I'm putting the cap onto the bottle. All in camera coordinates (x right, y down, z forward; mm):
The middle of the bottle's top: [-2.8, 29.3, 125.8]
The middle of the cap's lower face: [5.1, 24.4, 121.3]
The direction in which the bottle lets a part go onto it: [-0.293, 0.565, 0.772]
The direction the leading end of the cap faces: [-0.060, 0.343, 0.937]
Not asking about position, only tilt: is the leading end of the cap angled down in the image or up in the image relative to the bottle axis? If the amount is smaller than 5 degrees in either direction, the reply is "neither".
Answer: Up

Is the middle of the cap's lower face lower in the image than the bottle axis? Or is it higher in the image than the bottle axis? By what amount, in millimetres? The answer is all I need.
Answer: 1 mm higher

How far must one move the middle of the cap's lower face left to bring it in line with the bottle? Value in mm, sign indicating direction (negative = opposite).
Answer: 6

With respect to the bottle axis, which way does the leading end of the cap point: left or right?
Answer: Right
